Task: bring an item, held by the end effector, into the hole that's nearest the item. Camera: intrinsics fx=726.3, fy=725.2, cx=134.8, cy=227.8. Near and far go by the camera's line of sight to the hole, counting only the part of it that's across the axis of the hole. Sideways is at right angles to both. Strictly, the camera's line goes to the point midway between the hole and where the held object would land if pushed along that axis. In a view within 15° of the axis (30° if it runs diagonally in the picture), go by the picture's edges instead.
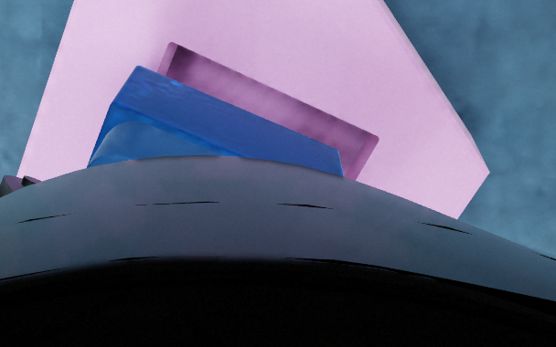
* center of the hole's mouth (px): [226, 185]
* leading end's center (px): [195, 198]
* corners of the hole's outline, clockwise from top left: [169, 40], [380, 137], [276, 313], [95, 225]
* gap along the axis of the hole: 12.4 mm
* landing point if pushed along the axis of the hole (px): [202, 184]
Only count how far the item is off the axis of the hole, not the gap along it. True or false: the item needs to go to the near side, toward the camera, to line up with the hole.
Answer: True
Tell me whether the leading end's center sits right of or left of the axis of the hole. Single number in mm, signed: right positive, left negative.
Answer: -7.1
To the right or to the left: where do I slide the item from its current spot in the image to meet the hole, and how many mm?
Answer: To the right, 7.1 mm
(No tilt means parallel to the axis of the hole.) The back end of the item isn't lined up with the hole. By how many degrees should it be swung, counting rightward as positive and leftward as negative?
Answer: -6°
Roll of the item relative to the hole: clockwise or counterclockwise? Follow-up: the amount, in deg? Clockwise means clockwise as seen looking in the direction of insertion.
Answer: 0°
